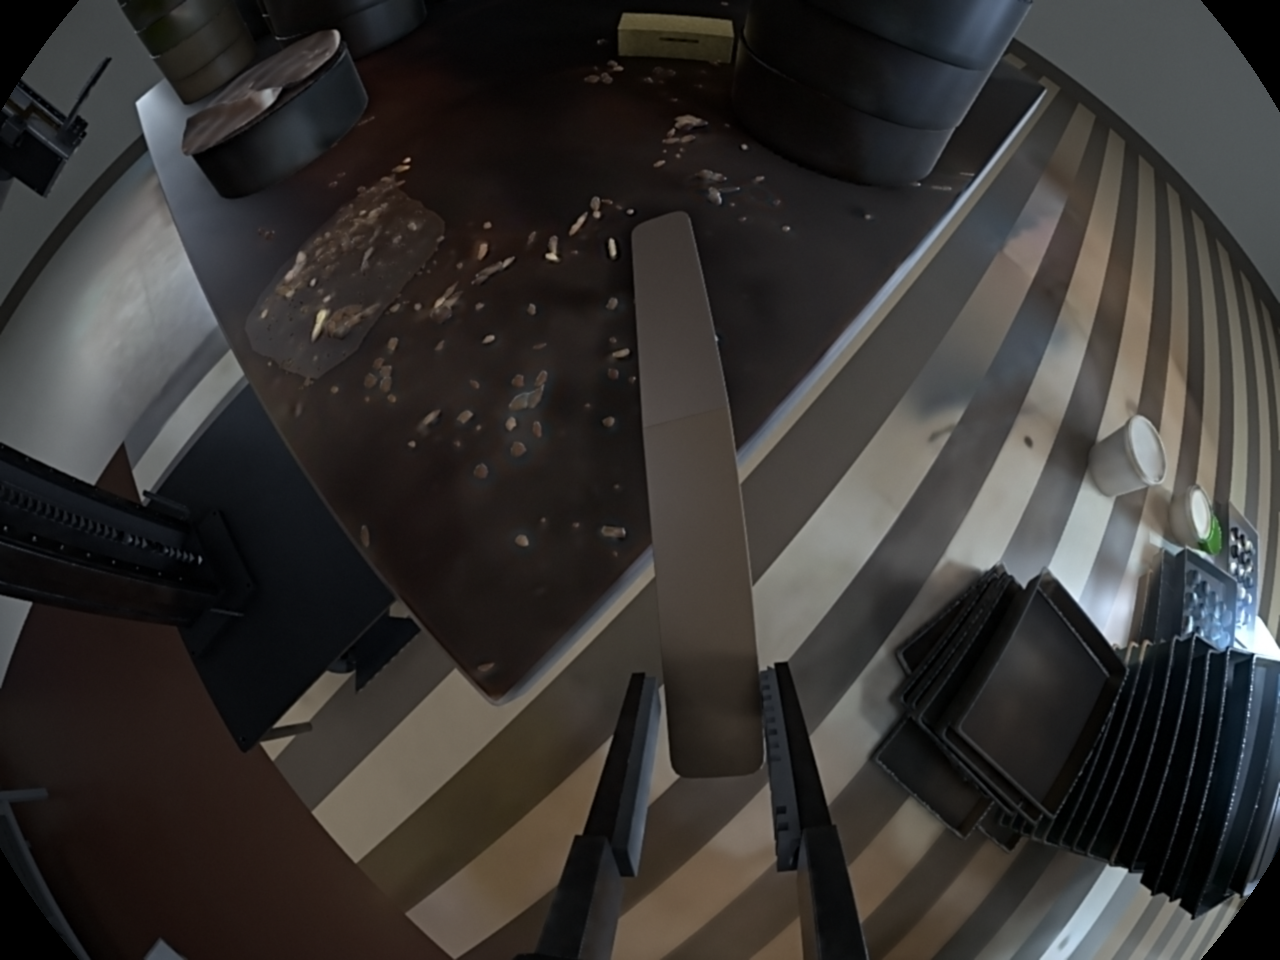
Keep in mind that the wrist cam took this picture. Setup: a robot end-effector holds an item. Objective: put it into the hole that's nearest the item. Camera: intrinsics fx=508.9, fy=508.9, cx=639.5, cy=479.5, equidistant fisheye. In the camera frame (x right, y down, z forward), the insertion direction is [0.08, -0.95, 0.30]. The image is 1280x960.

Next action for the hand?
Swing the item's back end 7° left and 9° away from the camera, pivoting on its leading end. Roll it 23° clockwise, as seen from its back end. Shift the item 2.7 mm right and 2.3 mm away from the camera. Then slide it straight in.
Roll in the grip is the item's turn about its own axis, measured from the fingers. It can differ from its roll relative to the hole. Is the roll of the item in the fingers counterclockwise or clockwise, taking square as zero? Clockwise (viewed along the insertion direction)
counterclockwise
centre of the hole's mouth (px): (679, 40)
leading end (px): (658, 217)
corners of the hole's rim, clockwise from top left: (659, 37), (698, 40), (698, 43), (659, 40)
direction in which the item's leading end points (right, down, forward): [-0.05, -0.90, 0.44]
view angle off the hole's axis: 23°
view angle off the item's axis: 35°
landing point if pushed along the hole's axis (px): (675, 37)
